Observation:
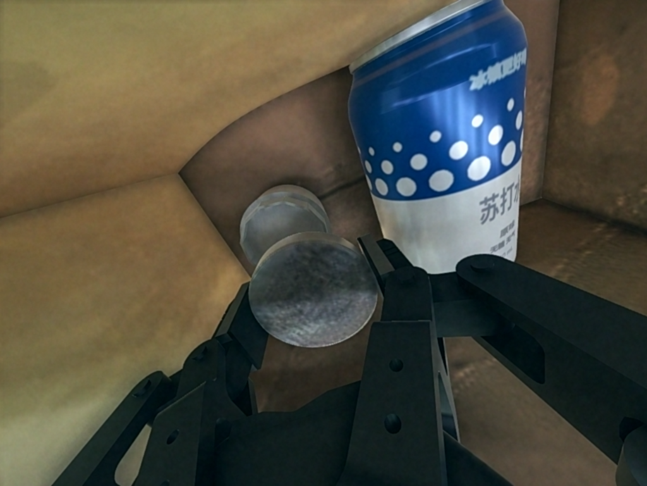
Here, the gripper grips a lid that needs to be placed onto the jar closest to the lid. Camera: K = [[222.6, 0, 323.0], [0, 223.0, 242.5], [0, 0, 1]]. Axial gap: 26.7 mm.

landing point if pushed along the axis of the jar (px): (313, 255)
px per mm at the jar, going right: 1.8
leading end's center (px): (313, 285)
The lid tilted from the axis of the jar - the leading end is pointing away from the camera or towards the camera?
away
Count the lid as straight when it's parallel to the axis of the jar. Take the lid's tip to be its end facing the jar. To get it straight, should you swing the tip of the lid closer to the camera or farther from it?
closer
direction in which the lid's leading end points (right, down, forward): [-0.04, -0.39, 0.92]
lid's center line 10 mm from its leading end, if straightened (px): (314, 300)
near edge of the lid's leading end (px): (320, 230)
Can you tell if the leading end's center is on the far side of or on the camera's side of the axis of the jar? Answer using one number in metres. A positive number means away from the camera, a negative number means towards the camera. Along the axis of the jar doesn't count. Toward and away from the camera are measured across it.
0.0065
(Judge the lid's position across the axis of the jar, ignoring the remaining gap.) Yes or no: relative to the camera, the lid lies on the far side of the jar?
Yes
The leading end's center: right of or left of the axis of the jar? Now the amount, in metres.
right, 0.0164 m
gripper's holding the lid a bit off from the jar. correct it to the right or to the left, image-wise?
to the left
